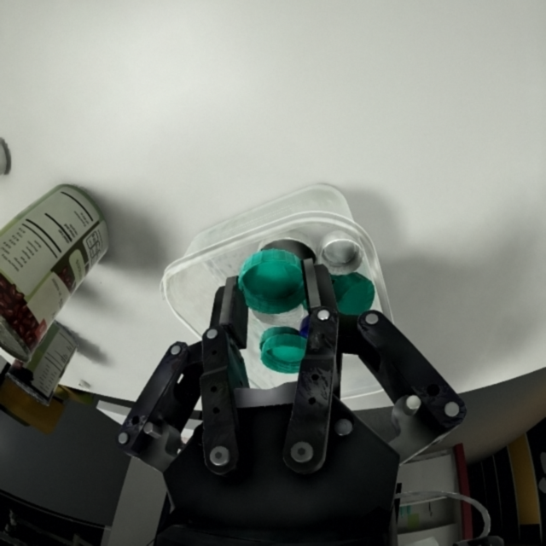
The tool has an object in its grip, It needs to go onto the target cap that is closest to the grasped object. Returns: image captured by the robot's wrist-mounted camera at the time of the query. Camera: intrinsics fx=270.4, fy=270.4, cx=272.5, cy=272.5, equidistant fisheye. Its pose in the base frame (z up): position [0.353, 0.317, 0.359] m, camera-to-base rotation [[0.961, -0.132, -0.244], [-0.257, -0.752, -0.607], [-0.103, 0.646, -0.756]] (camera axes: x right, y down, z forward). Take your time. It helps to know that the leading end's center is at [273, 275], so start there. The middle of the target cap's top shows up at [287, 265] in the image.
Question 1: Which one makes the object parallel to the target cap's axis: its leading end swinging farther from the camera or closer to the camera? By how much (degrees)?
closer, 1.6°

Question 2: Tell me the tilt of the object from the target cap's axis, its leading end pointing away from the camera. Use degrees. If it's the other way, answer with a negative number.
+1.6

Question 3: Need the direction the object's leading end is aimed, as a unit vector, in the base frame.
[-0.11, 0.01, -0.99]

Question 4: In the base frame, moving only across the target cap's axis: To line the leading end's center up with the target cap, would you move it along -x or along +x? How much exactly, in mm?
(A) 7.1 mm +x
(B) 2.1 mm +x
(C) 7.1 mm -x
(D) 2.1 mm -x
A

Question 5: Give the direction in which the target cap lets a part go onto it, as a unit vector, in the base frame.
[0.00, 0.00, -1.00]

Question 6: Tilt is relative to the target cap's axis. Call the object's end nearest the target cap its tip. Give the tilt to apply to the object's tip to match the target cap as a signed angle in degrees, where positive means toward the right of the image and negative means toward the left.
+6.2°

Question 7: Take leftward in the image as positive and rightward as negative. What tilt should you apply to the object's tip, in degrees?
-6.2°

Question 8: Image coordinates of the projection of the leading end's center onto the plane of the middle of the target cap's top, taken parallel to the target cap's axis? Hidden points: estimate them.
[275, 264]
